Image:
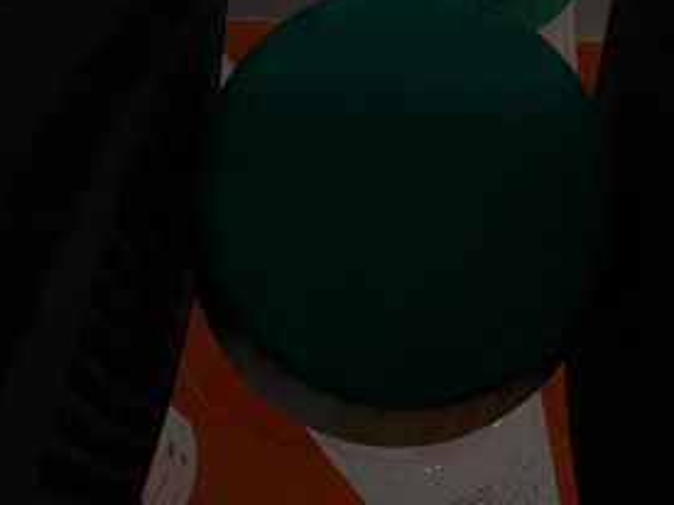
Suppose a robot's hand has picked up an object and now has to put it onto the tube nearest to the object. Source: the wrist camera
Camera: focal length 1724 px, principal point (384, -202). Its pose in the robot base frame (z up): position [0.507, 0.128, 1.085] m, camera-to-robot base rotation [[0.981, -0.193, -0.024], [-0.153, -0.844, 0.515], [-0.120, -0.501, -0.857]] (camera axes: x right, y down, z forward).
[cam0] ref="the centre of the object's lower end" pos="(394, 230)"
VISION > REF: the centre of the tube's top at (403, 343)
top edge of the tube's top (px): (403, 218)
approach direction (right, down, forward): [0.12, 0.50, 0.86]
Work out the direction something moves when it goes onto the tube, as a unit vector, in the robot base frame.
[0.00, 0.00, -1.00]
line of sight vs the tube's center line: 14 degrees
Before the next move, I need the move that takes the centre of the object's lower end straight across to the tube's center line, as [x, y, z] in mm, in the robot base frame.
[-2.4, 0.7, 0.0]
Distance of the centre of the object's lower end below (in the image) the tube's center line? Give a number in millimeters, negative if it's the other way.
0.4
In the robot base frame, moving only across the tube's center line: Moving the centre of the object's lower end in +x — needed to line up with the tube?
no
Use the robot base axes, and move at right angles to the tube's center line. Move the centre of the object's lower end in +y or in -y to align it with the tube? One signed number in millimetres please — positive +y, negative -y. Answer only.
0.7
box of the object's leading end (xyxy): [189, 32, 598, 448]
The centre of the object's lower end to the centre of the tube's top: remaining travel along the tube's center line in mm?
Unclear when looking along the axis: roughly 23 to 36 mm. A side view would settle it.
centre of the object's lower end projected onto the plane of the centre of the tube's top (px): (442, 347)
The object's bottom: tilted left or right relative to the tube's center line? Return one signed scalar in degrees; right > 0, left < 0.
-9
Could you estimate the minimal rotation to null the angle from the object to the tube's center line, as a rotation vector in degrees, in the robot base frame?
[-7, -8, 0]
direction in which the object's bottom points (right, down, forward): [-0.04, 0.42, 0.91]
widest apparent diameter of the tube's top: 258 px
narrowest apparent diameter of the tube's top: 245 px
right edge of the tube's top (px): (530, 339)
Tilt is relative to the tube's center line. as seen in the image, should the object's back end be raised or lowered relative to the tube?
it should be raised.
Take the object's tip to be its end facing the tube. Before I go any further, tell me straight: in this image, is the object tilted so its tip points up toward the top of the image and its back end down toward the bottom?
Yes
